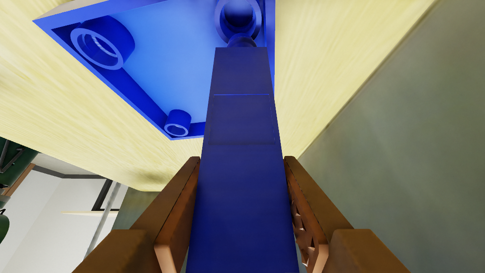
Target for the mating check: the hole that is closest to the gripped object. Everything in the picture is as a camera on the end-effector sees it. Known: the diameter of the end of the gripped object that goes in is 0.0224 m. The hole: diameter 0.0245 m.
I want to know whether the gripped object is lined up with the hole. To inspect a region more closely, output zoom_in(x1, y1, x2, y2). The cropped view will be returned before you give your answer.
zoom_in(170, 0, 360, 190)
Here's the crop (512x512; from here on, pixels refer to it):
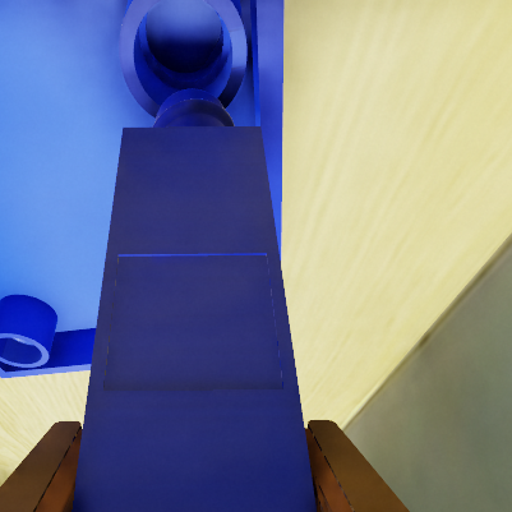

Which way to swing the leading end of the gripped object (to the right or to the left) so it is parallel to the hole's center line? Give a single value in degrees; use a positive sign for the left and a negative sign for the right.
-1

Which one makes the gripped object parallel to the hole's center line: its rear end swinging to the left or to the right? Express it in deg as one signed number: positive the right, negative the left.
-1

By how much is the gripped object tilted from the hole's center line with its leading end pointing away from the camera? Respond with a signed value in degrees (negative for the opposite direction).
-4

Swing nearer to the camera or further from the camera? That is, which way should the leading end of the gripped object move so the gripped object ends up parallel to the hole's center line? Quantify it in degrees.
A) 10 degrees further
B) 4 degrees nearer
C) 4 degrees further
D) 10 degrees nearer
C

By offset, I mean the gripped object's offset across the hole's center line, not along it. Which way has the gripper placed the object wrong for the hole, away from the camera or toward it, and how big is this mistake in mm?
Away from the camera, 14.3 mm.

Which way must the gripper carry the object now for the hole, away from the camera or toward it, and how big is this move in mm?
Toward the camera, 14.3 mm.
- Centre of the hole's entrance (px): (183, 60)
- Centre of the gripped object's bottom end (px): (191, 127)
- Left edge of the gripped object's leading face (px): (154, 125)
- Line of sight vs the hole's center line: 20 degrees
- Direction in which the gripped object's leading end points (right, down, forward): [-0.01, -0.88, 0.47]
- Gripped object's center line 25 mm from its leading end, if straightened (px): (190, 181)
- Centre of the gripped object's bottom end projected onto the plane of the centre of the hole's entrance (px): (191, 121)
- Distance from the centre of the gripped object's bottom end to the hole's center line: 14.6 mm
